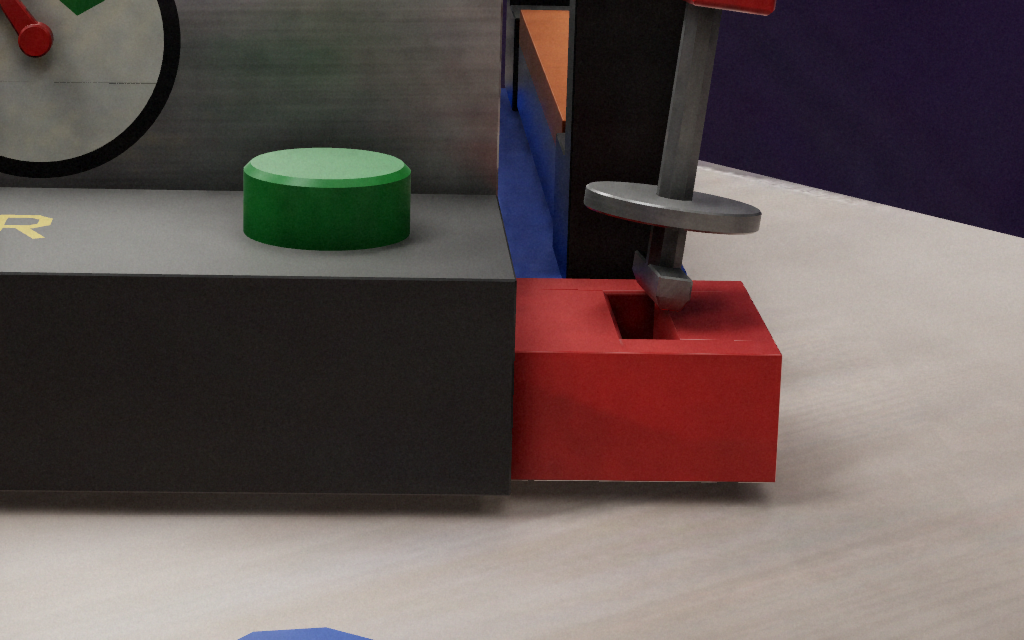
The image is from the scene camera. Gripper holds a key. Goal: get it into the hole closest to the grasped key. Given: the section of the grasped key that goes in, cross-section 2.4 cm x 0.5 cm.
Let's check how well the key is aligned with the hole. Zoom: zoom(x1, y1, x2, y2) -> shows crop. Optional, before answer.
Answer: zoom(270, 0, 820, 550)
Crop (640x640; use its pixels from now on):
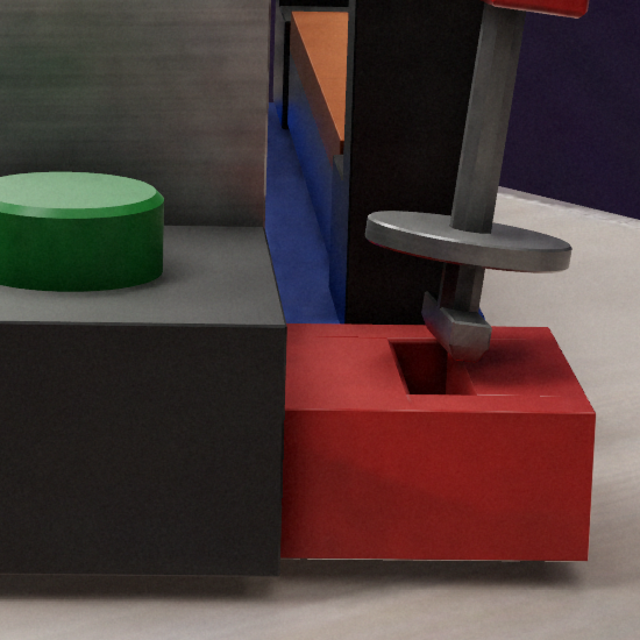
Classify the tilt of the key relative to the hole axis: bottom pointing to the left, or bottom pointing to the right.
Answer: Left
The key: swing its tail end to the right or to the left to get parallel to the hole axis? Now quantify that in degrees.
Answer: Left, 6 degrees
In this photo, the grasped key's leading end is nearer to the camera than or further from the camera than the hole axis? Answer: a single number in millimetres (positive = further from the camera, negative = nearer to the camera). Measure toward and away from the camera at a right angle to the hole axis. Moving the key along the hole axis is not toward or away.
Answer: 2
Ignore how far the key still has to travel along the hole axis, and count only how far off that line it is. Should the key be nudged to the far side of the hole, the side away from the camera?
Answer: No
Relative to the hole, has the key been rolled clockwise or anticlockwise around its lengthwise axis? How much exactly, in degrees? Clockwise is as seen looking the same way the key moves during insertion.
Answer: Anticlockwise, 2 degrees
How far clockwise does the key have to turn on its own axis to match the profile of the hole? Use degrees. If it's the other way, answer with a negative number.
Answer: 2
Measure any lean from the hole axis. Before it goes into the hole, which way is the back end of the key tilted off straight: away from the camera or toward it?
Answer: The back end is tilted 6° away from the camera.
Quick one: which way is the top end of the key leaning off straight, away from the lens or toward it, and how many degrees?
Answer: Away from the lens, 6°
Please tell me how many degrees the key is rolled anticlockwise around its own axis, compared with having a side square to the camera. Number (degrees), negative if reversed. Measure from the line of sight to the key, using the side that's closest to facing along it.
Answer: 10
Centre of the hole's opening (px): (430, 365)
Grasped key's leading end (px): (451, 346)
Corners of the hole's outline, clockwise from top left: (390, 338), (450, 339), (473, 394), (409, 393)
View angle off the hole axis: 75 degrees
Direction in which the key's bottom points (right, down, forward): [-0.15, 0.98, 0.17]
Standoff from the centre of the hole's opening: 2 mm
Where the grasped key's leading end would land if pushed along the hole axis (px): (451, 362)
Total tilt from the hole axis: 9 degrees
